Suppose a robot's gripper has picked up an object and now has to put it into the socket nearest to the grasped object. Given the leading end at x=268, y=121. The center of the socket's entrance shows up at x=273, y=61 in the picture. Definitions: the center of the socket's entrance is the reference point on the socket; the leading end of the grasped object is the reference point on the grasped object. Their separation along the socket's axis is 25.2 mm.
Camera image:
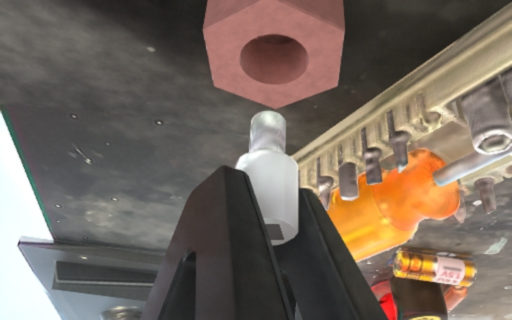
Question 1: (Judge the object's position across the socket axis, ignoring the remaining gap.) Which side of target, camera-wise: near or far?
Near.
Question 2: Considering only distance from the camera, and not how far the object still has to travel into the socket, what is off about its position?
It is too close to the camera
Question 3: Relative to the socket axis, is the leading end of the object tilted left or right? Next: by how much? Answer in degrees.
0°
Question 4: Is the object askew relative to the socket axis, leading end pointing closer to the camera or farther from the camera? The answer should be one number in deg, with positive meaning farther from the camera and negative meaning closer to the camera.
1
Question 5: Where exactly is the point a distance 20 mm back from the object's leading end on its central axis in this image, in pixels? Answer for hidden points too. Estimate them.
x=264, y=207
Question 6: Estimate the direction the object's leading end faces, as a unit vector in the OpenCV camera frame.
[0.05, -0.83, 0.56]
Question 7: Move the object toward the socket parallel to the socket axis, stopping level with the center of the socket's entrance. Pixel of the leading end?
x=272, y=35
